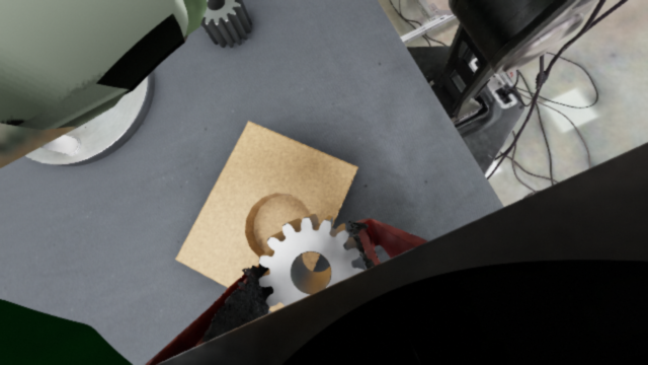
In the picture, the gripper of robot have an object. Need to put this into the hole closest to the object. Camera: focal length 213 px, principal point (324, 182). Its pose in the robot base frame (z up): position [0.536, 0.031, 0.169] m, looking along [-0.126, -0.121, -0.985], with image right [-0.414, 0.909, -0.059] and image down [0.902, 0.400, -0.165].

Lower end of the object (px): (317, 256)
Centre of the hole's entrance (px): (278, 226)
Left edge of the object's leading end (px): (276, 255)
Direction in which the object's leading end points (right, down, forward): [0.07, 0.09, 0.99]
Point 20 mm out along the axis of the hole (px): (269, 228)
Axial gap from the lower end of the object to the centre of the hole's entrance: 32.1 mm
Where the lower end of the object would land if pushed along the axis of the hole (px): (321, 247)
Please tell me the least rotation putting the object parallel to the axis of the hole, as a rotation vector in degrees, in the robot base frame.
[1, -4, 0]
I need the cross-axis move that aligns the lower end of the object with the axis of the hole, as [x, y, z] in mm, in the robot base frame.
[0.3, -31.9, 0.0]
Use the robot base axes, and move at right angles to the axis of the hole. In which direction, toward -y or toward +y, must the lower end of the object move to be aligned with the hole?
-y
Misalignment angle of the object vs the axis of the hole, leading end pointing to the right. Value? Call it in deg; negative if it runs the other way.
0.9
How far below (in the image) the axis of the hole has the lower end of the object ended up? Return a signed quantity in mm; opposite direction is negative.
12.9
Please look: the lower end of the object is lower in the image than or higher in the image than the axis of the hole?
Lower
